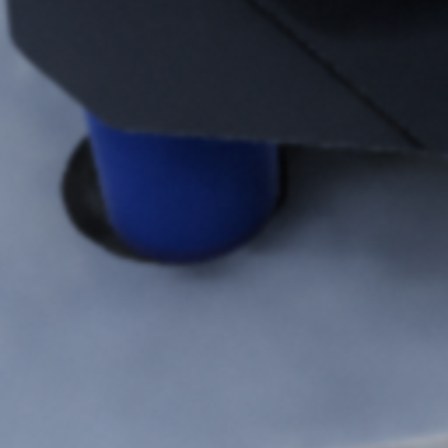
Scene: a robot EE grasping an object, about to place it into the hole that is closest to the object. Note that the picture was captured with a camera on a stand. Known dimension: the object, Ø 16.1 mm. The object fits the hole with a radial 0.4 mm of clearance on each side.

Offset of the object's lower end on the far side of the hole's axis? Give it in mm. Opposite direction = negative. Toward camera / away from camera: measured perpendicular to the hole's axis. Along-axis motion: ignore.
-4.0

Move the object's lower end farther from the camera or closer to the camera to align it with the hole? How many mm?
4.0 mm farther

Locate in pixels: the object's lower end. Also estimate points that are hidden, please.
(191, 198)

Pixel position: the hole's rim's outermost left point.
(86, 185)

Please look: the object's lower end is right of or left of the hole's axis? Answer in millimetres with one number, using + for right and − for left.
1.6

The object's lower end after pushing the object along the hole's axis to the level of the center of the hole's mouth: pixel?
(191, 208)

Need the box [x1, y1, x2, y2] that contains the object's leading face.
[107, 134, 278, 265]

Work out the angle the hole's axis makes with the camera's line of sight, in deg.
45

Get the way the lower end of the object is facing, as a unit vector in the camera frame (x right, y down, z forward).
[0.23, 0.52, 0.83]

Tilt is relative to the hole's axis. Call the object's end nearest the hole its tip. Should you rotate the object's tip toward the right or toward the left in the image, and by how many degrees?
Toward the left, 4°

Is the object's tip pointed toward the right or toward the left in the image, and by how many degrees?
Toward the right, 4°

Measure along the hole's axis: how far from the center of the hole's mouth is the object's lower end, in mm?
1.4 mm

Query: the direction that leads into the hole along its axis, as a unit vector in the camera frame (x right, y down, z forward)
[0.15, 0.57, 0.81]

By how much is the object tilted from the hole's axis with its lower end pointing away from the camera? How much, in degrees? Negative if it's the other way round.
4

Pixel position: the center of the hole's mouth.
(173, 179)
